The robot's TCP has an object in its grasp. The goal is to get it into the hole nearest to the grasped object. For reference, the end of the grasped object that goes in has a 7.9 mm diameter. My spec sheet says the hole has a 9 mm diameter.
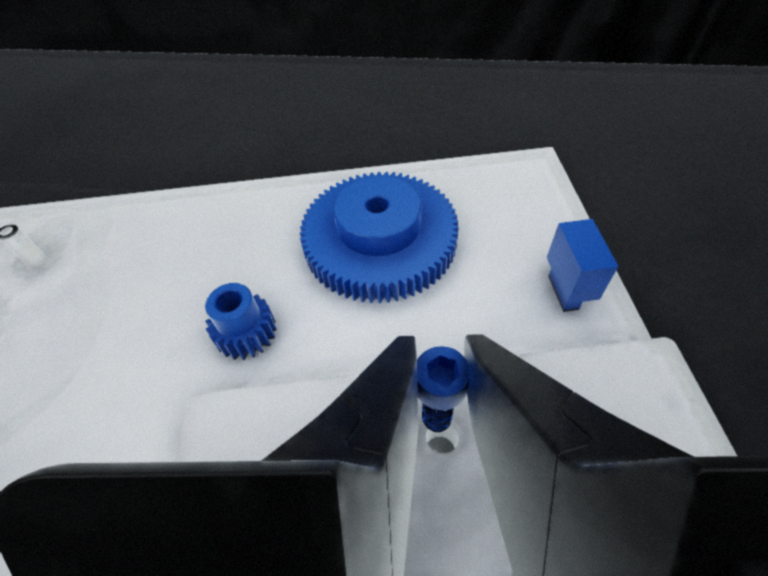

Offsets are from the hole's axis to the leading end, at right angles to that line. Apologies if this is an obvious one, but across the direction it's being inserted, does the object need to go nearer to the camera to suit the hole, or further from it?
nearer
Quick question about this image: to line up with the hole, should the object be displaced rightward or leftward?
It should be displaced rightward.
